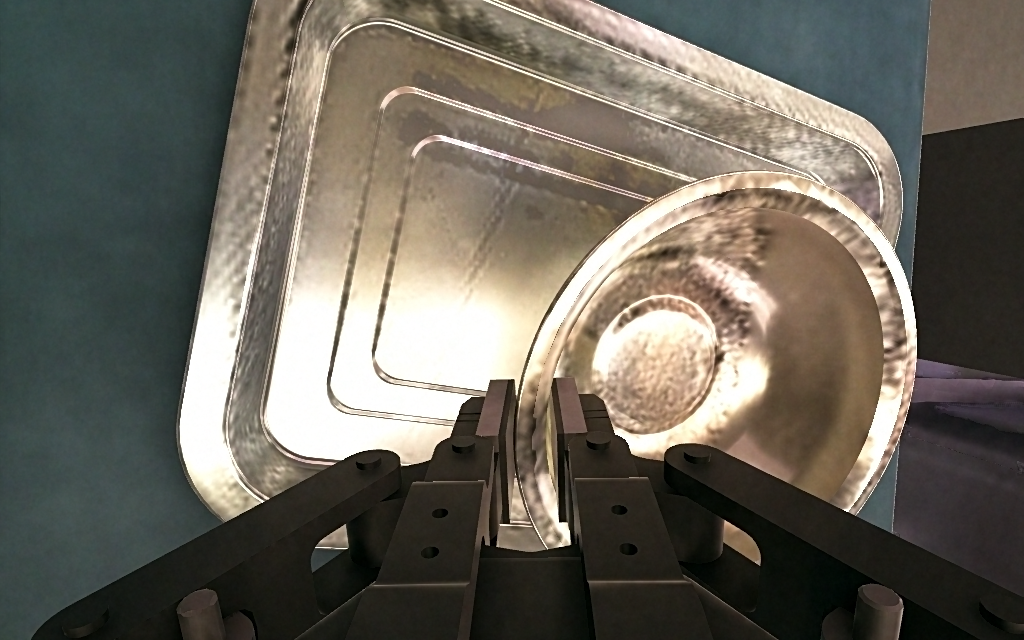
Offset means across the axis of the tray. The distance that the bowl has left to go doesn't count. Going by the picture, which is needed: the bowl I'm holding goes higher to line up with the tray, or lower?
higher
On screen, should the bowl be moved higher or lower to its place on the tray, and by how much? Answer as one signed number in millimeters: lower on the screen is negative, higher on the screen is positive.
+17 mm
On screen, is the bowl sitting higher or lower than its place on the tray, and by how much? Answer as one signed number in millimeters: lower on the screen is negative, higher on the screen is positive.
-17 mm
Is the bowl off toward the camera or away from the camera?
away from the camera
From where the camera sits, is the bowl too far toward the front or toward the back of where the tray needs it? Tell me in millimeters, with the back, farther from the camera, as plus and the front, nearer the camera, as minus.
+21 mm
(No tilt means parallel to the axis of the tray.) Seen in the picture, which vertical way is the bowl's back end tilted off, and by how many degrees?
Down, 6°
